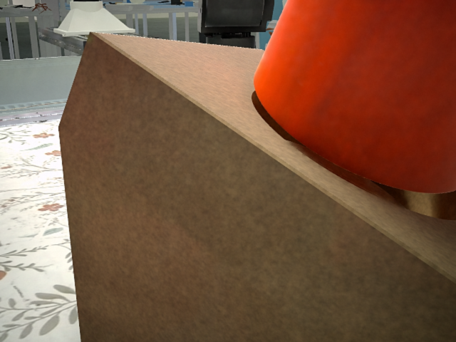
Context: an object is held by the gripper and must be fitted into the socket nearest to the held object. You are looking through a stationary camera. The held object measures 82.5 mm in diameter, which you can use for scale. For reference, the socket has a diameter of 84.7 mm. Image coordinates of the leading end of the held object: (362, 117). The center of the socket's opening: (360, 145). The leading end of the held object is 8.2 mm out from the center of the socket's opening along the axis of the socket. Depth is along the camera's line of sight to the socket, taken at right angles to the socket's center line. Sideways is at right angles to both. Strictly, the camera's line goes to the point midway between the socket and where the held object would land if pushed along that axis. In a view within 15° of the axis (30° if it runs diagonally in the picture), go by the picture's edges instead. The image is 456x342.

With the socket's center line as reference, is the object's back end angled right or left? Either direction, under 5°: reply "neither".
neither
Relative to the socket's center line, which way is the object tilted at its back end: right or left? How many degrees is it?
left, 1°
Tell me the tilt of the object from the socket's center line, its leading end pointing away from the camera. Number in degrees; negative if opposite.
11
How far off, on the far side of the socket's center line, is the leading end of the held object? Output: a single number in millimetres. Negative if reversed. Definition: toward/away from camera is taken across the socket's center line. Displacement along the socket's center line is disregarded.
4.0
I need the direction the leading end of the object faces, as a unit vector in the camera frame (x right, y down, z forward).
[-0.32, 0.78, 0.55]
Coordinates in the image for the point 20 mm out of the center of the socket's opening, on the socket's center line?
(390, 95)
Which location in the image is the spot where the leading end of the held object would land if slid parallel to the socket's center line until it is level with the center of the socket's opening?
(351, 137)
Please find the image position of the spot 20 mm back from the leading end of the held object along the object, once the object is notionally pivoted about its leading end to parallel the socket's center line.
(392, 67)
